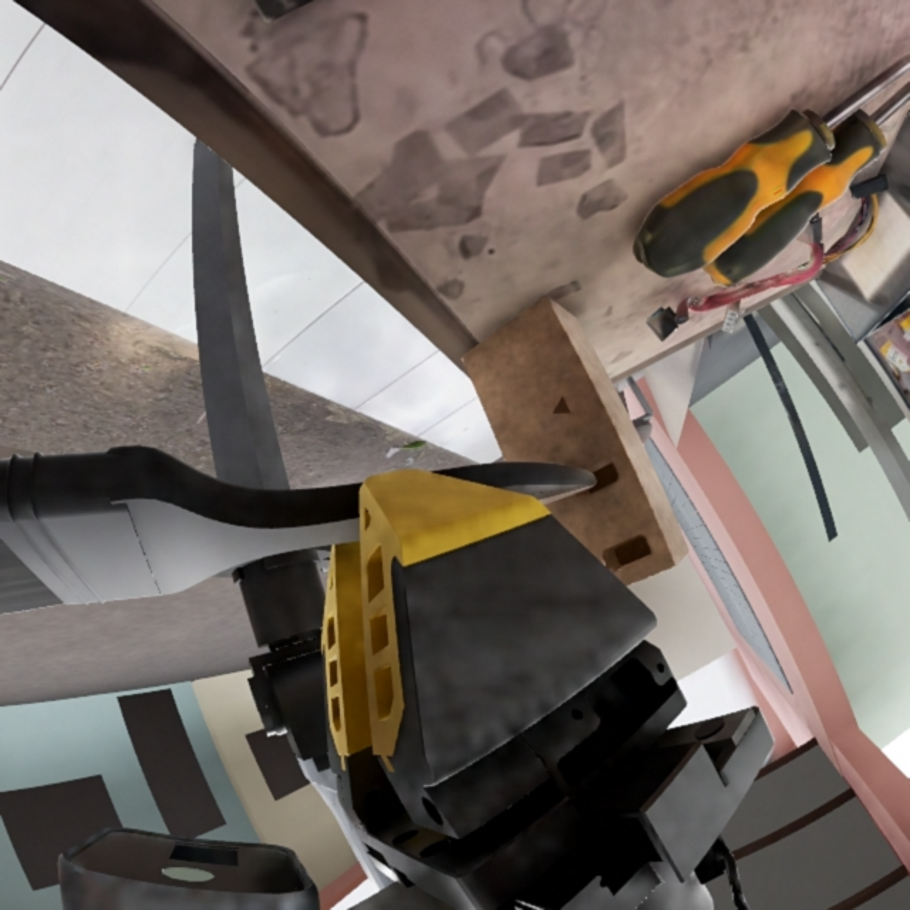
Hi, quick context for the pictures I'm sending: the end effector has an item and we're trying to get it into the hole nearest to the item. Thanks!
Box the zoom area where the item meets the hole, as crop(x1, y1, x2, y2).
crop(470, 380, 650, 560)
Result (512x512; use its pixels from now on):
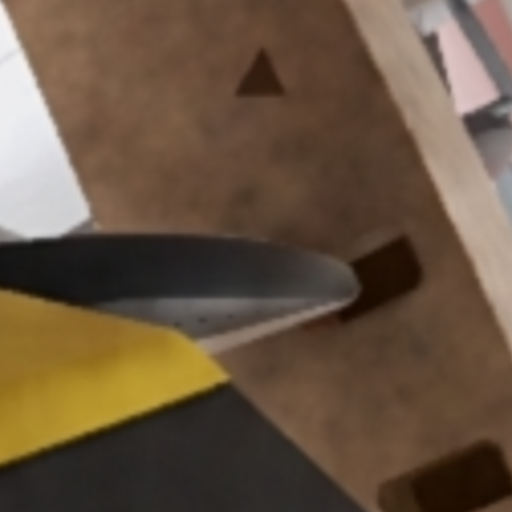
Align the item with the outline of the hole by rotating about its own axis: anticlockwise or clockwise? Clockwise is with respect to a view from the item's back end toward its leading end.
clockwise
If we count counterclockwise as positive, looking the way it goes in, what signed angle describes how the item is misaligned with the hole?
6°
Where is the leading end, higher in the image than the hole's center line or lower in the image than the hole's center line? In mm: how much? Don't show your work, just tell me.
0.1 mm lower
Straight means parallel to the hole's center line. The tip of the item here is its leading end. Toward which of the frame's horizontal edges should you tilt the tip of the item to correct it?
Toward the bottom edge
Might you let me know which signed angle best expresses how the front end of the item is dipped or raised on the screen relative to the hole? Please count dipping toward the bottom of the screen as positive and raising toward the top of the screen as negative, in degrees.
-4°
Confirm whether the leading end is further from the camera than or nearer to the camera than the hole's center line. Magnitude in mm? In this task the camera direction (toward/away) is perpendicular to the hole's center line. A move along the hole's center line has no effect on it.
0.0 mm
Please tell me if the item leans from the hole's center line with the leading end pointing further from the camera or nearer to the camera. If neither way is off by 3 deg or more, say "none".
nearer
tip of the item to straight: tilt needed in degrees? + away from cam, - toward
+20°
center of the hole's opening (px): [354, 280]
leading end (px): [348, 281]
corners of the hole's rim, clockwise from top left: [282, 278], [399, 217], [429, 282], [309, 341]
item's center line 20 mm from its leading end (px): [245, 298]
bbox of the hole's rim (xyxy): [282, 217, 429, 341]
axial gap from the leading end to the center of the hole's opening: 2.3 mm
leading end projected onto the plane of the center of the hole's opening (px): [354, 281]
